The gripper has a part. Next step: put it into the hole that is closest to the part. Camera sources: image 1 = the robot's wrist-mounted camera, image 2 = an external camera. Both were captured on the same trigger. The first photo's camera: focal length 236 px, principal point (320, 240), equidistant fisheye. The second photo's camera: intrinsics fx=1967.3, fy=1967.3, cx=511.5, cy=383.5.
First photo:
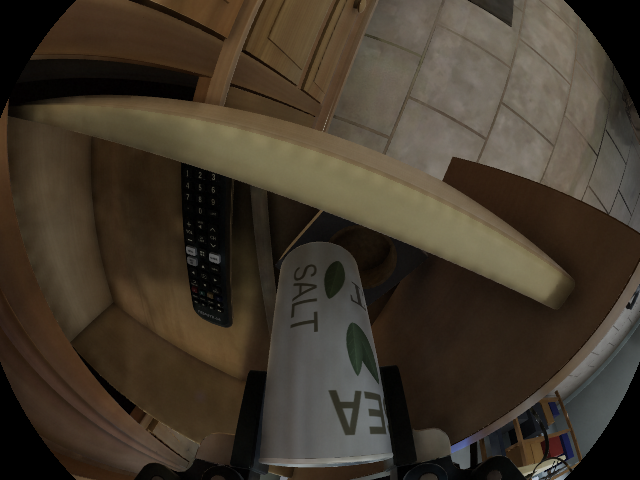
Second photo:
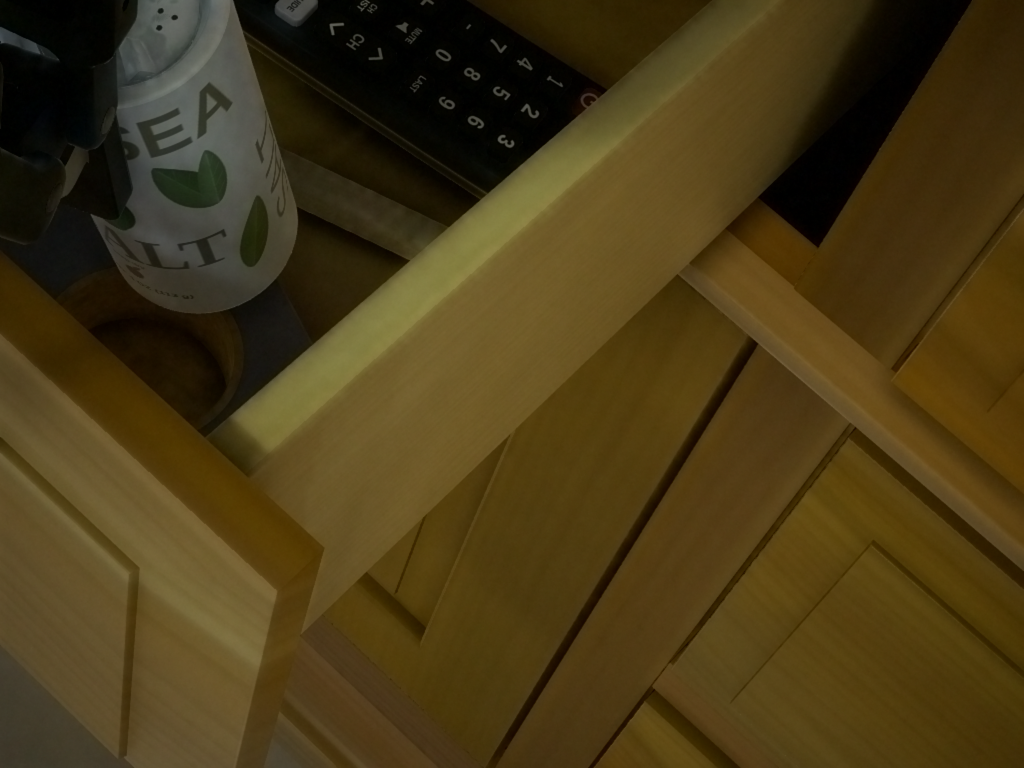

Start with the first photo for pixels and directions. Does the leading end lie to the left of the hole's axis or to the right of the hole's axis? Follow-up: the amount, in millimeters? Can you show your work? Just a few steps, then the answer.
Leading end at (319, 271), hole at (360, 259)
Gap along the axis ≈ 23.8 mm
Pushed straight in, it lands at (326, 251)
Its miss has a component of 35.0 px left
Scale that way ≈ 1.63 px/mm
Offset = 35.0 / 1.63 = 21.5 mm
So: 21.5 mm left

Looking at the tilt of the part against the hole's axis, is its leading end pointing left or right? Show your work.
Leading end at (319, 271)
50 mm back along its center line: (322, 357)
If it were straight, that would be at (293, 343)
The difference has a component of 31.0 px right
At about 2.72 px/mm, that's 31.0 / 2.72 = 11.4 mm
Its back end leans asin(11.4 / 50) = 13° that way, so its leading end points left
So: left

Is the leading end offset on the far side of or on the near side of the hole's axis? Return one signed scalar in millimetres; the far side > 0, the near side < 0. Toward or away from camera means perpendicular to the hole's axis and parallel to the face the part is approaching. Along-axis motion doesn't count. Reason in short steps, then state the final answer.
The first photo: leading end at (319, 271), hole at (360, 259)
The second photo: leading end at (205, 231), hole at (140, 352)
Let g be the gap along the axis, d the offset away from the first photo's camera, and s the offset to the right in the first photo
s ≈ -21.4 mm
In the first photo it looks 7.9 mm out along the axis: 0.48 g + 0.87 d + 0.13 s = 7.9
In the second photo it looks 11.9 mm across the axis (right is positive): -0.85 d - 0.53 s = 11.9
Solving: g = 23.4 mm, d = -0.7 mm
So: -0.7

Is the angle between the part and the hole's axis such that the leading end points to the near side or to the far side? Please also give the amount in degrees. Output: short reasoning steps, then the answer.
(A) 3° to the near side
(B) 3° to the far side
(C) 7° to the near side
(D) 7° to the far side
If it were straight, the part would be seen about 34° from end-on
It's seen about 41° from end-on
Its back end leans 41 - 34 = 7° to the far side, so its leading end points to the near side
So: C
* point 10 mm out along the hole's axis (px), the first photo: (359, 267)
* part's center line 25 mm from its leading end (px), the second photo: (184, 178)
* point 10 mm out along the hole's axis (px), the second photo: (142, 329)
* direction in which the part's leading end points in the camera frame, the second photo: [0.03, 0.36, 0.93]
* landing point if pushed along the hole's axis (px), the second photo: (199, 287)

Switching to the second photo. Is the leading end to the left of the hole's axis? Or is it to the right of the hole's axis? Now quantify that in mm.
11.5 mm right

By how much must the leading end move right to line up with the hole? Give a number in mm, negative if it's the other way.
-11.5
